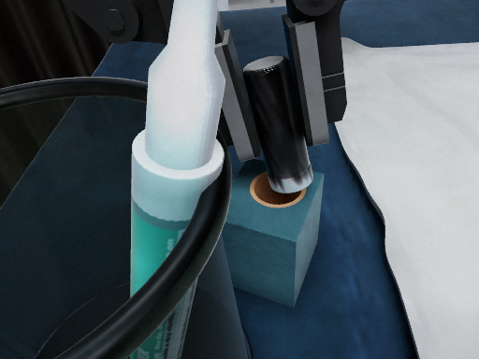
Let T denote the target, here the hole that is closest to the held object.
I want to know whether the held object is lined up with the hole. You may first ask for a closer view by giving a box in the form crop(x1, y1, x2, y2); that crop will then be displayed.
crop(180, 0, 390, 210)
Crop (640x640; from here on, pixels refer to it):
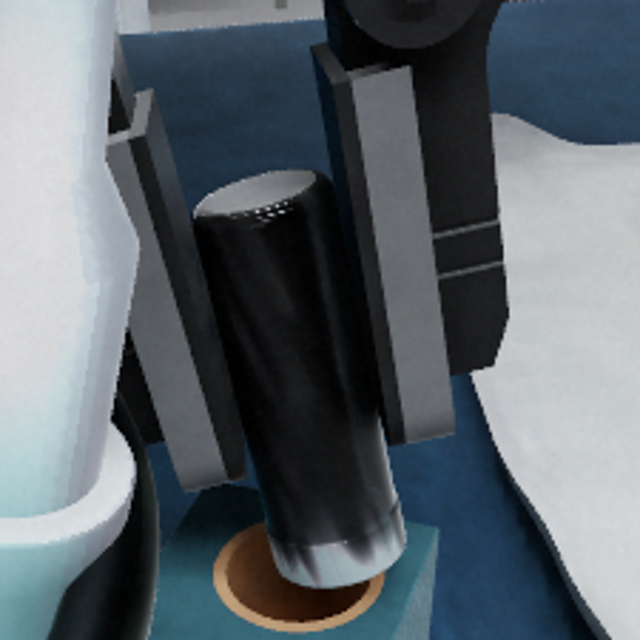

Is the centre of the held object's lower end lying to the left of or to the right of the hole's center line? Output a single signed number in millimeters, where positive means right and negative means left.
+5.1

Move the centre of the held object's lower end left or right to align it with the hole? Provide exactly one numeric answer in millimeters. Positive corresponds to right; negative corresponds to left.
-5.1

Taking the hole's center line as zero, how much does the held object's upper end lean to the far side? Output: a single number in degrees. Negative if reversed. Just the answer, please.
+8.3

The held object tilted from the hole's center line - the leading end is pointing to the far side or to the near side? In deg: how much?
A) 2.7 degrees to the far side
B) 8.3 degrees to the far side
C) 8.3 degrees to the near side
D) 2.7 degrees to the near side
C

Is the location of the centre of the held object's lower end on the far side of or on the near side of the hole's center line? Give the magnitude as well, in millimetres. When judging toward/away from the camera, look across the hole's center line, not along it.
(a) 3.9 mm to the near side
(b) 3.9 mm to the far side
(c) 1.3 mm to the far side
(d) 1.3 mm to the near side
d

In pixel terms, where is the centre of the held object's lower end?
(339, 550)

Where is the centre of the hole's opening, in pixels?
(298, 570)

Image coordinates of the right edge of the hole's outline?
(371, 571)

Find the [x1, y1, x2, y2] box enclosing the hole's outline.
[225, 523, 371, 622]

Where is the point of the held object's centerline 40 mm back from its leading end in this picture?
(268, 233)

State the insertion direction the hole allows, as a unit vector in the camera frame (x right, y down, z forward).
[0.08, 0.75, 0.66]

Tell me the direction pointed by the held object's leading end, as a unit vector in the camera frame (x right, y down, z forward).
[0.26, 0.82, 0.51]

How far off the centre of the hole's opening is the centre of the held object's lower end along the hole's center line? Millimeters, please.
4.7 mm

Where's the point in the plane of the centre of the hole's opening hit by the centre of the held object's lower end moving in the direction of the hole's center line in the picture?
(339, 578)
